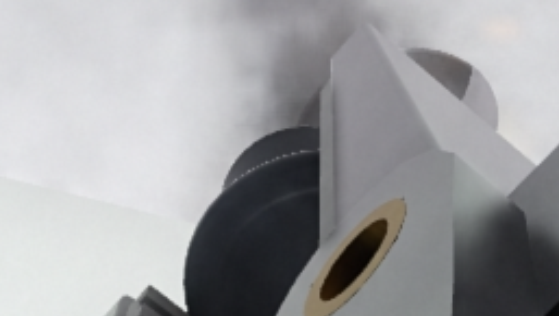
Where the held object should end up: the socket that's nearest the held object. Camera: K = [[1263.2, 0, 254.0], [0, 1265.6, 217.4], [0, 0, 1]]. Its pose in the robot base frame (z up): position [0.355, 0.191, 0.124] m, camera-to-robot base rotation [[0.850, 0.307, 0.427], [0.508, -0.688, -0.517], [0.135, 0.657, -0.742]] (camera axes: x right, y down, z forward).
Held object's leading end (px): (300, 199)
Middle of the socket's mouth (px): (396, 135)
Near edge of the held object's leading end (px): (277, 128)
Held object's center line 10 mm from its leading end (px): (313, 246)
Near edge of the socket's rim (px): (374, 53)
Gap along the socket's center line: 5 mm
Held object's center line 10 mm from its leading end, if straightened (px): (318, 267)
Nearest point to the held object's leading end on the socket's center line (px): (408, 168)
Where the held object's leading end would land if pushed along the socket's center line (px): (292, 165)
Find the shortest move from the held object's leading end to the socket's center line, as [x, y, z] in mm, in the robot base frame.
[7.9, 7.9, 0.0]
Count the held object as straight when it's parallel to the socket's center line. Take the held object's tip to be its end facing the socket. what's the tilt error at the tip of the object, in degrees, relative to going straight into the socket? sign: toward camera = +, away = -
-14.2°
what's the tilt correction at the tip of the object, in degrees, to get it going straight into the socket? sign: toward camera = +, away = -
+14.2°
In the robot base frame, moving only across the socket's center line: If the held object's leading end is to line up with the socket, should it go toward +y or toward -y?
+y
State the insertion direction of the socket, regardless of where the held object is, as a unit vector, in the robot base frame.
[0.00, 0.00, -1.00]
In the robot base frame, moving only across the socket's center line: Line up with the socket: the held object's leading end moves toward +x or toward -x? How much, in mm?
+x, 8 mm
